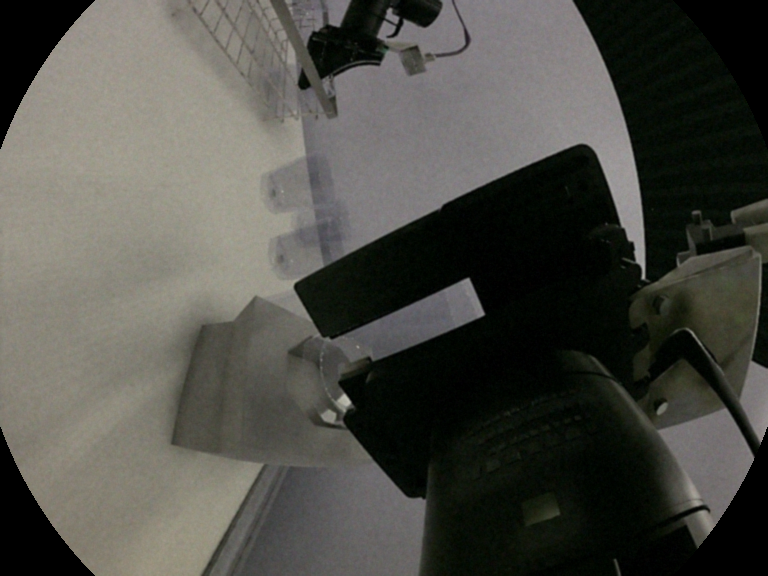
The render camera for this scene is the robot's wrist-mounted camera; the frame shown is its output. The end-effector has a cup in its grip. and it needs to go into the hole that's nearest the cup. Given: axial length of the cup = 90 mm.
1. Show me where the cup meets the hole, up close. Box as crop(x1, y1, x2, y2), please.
crop(200, 280, 440, 520)
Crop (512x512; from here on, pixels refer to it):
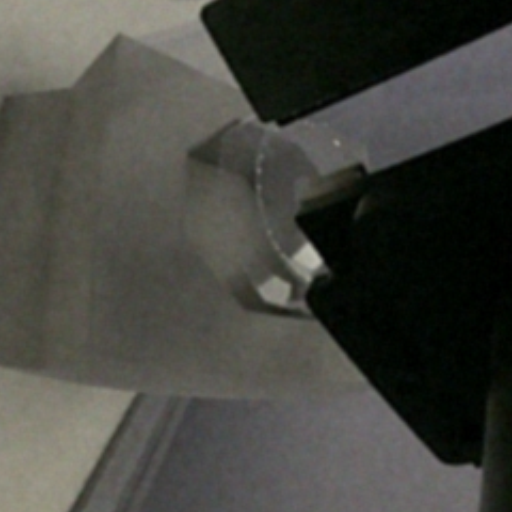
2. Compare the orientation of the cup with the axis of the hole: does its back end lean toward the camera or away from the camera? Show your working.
Leading end at (293, 209)
10 mm back along its center line: (319, 202)
If it were straight, that would be at (315, 197)
The difference has a component of 1.4 px away from the camera
At about 2.17 px/mm, that's 1.4 / 2.17 = 0.6 mm
Its back end leans asin(0.6 / 10) = 3° that way, so its leading end points toward the camera
=> Away
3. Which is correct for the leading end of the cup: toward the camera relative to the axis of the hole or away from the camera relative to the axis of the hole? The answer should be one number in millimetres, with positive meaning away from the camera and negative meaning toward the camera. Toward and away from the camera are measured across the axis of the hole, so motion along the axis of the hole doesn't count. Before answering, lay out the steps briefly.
Leading end at (293, 209), hole at (273, 217)
Gap along the axis ≈ 23.2 mm
Pushed straight in, it lands at (247, 234)
Its miss has a component of 31.2 px toward the camera
Scale that way ≈ 2.1 px/mm
Offset = 31.2 / 2.1 = 14.9 mm
=> -14.9
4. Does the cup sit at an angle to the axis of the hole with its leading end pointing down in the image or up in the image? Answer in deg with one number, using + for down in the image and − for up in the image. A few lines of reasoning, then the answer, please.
Leading end at (293, 209)
10 mm back along its center line: (319, 202)
If it were straight, that would be at (315, 197)
The difference has a component of 6.1 px down in the image
At about 3.44 px/mm, that's 6.1 / 3.44 = 1.8 mm
Its back end leans asin(1.8 / 10) = 10° that way, so its leading end points up in the image
=> -10
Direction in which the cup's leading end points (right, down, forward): [-0.84, 0.38, 0.37]
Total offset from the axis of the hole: 14.9 mm
